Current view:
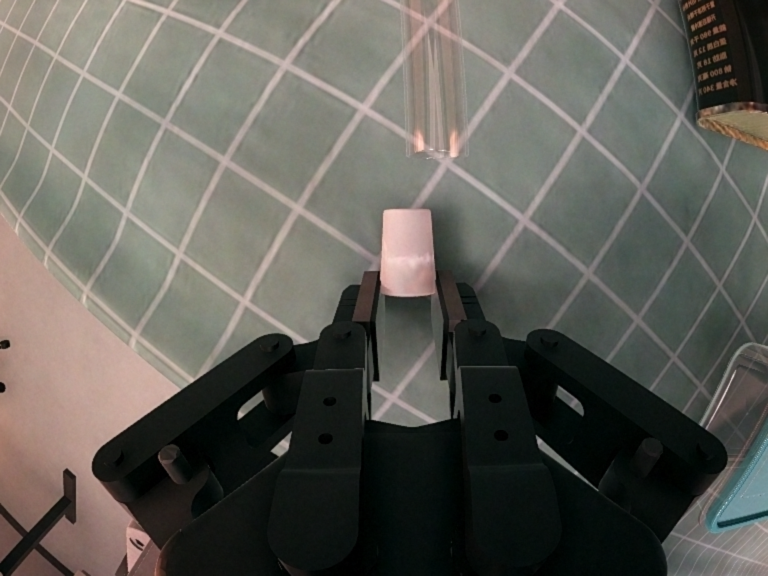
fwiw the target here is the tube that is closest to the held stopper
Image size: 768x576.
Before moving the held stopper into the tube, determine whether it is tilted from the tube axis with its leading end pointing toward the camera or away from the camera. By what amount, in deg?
4° away
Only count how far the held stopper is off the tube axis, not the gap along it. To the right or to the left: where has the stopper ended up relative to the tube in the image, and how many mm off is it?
To the left, 10.4 mm
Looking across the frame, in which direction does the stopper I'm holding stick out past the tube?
To the left.
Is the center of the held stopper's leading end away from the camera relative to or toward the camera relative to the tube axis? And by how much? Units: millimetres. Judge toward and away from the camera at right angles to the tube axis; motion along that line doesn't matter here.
Hard to tell from this view: somewhere between 2.0 mm away and 13.0 mm away. I'd look again from closer, or from another side.
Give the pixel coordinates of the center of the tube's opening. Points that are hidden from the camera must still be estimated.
[437, 155]
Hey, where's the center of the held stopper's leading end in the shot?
[407, 209]
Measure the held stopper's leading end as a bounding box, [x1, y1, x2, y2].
[383, 208, 430, 210]
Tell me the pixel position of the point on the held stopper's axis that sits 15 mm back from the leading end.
[407, 253]
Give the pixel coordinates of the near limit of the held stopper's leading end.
[406, 208]
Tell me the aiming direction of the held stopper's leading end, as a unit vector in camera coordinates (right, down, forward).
[-0.02, -0.99, -0.17]
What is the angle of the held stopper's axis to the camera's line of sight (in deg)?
87
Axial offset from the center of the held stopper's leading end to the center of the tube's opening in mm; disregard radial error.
17.3 mm
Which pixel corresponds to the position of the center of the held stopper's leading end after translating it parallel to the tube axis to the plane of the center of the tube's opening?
[405, 158]
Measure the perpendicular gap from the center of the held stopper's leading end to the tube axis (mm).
12.2
